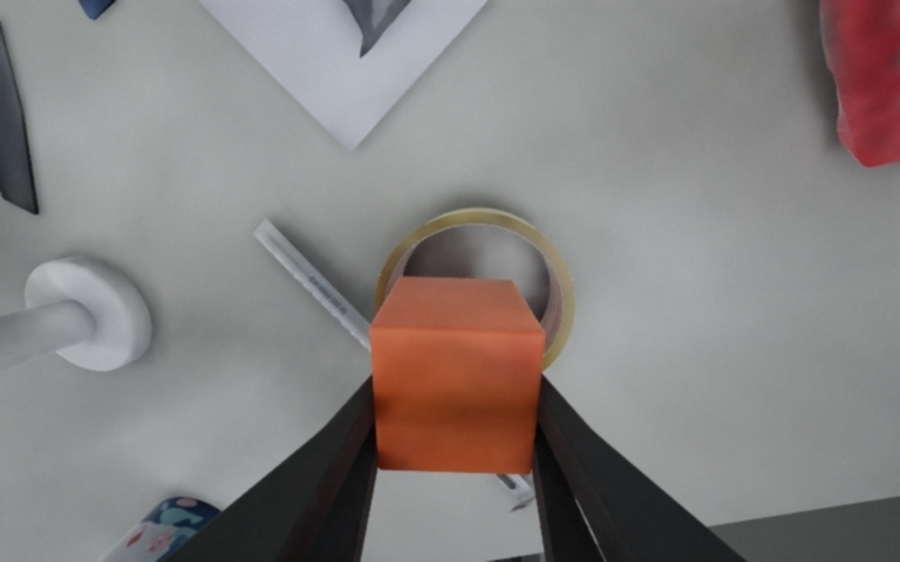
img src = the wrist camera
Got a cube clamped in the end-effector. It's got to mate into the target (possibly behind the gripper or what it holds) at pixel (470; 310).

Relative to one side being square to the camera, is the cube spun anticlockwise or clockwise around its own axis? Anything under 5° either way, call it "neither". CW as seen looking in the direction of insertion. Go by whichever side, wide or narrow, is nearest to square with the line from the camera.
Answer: neither

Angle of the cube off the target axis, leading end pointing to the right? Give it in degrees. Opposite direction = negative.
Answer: -6

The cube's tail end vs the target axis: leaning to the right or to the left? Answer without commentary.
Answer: Right

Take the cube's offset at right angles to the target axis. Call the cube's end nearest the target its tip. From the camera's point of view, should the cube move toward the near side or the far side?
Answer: Toward the near side.

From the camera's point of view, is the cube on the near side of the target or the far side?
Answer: The far side.
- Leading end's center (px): (454, 332)
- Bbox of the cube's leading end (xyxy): [397, 275, 514, 383]
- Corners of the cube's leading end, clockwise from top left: (397, 275), (514, 278), (505, 383), (400, 380)
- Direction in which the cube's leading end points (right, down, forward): [0.02, -0.29, 0.96]
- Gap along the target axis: 4 mm
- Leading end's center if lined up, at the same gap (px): (469, 313)
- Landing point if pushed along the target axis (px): (455, 328)
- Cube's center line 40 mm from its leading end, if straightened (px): (440, 387)
